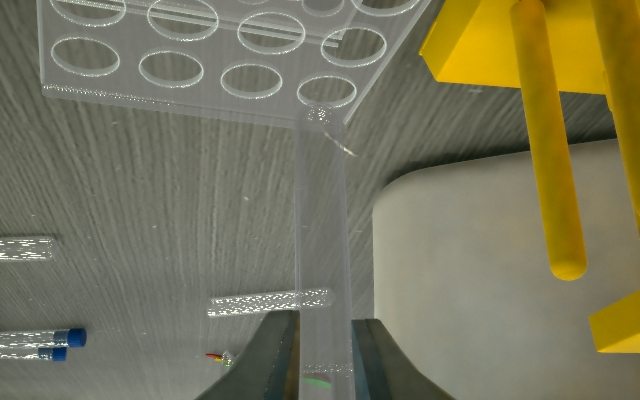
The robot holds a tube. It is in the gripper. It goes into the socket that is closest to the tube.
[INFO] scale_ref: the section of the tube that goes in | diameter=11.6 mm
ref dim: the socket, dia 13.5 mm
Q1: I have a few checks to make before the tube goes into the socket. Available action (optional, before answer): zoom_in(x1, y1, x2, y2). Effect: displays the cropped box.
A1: zoom_in(210, 50, 480, 320)
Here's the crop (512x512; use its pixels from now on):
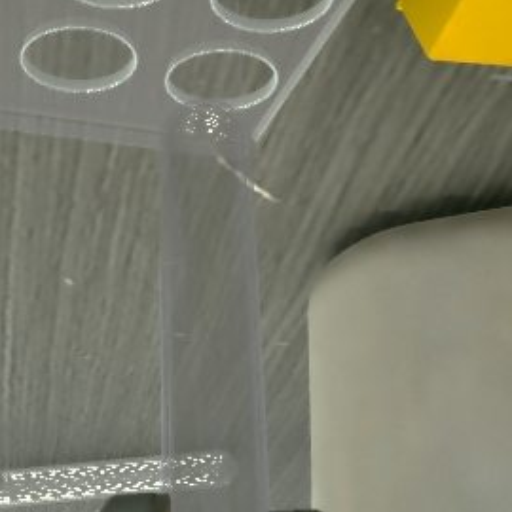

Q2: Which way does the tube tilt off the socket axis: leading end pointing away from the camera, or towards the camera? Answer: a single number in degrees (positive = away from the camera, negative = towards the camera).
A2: +3

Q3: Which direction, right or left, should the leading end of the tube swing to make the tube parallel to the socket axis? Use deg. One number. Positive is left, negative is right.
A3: 0

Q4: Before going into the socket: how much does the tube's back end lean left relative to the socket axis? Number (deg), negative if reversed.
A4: 0

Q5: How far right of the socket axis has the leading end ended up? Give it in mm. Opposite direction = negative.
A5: -2.3

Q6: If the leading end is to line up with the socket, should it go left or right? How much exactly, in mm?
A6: Right, 2.3 mm

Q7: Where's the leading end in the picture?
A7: (204, 106)

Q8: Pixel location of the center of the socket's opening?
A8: (221, 82)

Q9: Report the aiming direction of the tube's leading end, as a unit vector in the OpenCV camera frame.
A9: [-0.03, -0.89, 0.45]

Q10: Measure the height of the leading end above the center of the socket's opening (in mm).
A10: 3.4 mm

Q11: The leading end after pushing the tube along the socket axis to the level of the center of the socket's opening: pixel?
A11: (203, 83)
